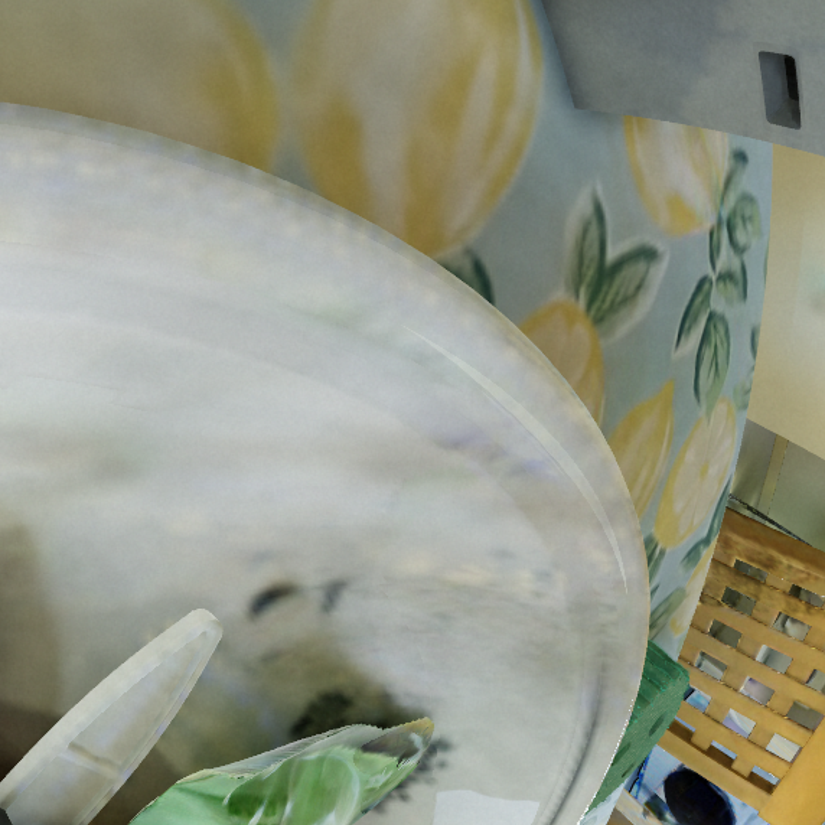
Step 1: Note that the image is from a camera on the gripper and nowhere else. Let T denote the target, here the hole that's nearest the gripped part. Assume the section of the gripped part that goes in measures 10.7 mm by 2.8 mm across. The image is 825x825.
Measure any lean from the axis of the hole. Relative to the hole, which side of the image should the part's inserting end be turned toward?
Right
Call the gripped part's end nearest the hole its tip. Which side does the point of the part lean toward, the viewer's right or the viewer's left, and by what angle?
The viewer's left, 8°
